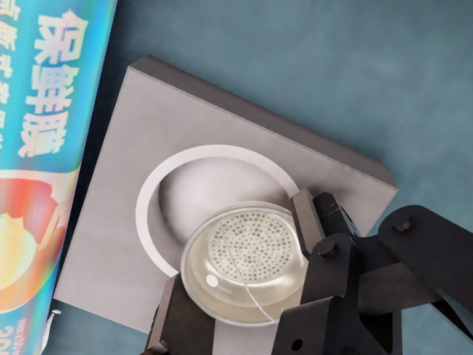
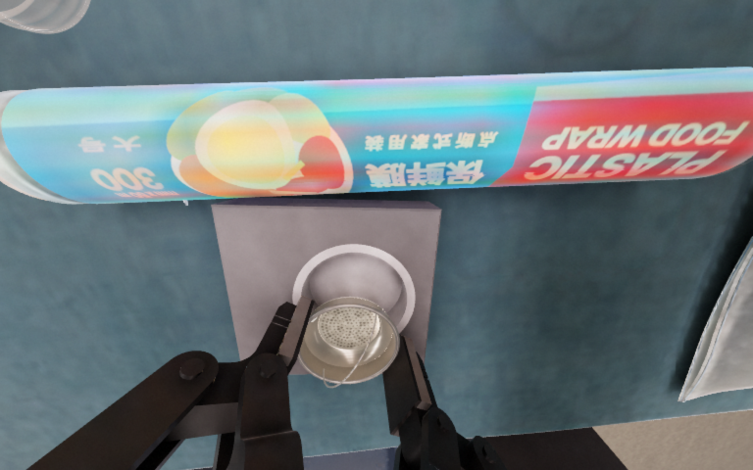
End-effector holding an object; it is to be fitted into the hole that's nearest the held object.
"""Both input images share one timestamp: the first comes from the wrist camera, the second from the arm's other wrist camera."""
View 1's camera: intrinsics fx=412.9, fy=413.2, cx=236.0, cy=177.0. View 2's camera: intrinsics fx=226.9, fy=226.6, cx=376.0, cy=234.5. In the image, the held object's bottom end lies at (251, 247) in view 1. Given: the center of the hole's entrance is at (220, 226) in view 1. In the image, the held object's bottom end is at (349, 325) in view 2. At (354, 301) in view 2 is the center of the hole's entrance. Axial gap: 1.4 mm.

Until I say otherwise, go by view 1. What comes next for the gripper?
Tilt the object's rear end 4° to the left, pivoting on its leading end. Shift the object 12.9 mm to the left and 7.2 mm nearer to the camera. Then push it straight in.
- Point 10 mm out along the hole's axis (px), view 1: (218, 240)
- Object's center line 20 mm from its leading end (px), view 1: (253, 280)
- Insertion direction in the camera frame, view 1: [0.07, -0.42, 0.91]
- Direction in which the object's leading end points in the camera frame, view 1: [0.00, -0.40, 0.92]
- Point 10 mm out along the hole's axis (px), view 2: (353, 313)
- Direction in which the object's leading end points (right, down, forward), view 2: [-0.08, -0.35, 0.93]
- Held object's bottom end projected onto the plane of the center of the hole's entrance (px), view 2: (349, 323)
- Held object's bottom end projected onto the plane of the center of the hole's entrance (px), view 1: (251, 245)
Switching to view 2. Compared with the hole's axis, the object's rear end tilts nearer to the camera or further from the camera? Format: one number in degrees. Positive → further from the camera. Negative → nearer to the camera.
3
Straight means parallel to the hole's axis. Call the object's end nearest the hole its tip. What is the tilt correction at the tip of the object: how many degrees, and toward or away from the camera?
3° away from the camera
